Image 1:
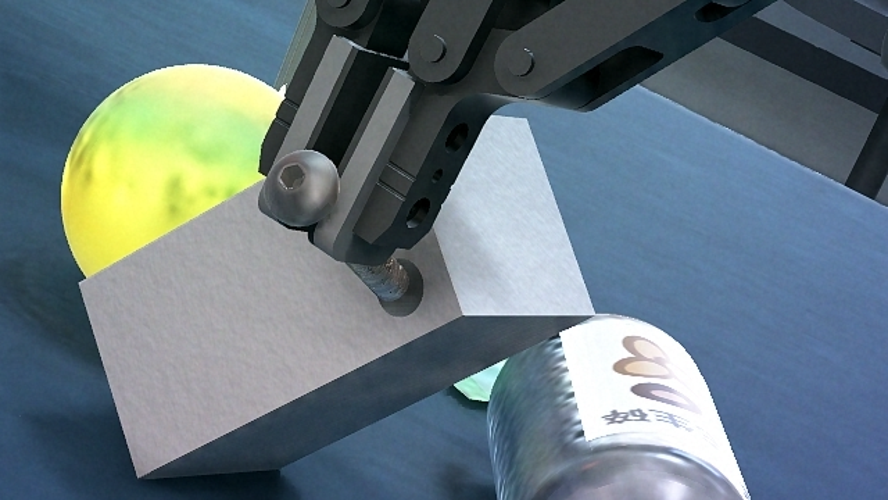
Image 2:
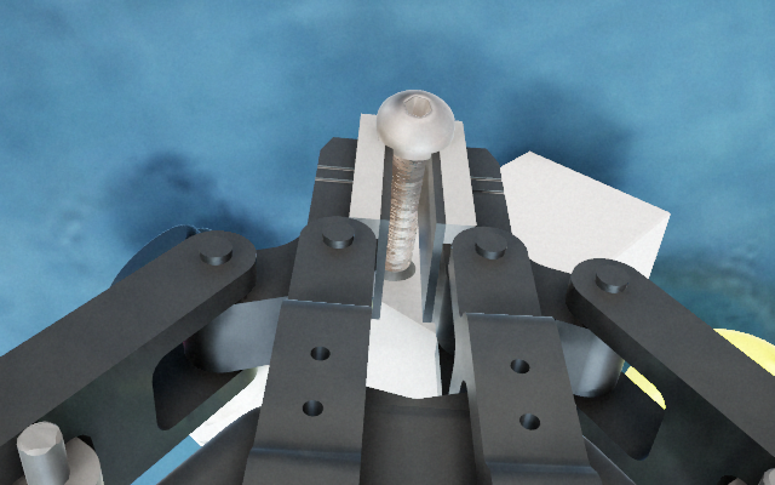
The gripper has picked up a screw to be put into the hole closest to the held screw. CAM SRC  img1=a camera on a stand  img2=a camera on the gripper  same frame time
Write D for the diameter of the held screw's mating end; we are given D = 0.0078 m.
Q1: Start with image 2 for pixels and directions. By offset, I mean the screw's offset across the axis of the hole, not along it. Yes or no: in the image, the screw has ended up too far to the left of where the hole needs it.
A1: No
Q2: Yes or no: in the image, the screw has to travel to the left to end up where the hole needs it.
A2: Yes
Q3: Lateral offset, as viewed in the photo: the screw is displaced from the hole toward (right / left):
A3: Right
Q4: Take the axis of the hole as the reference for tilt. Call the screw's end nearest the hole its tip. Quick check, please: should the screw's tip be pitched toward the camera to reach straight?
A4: Yes
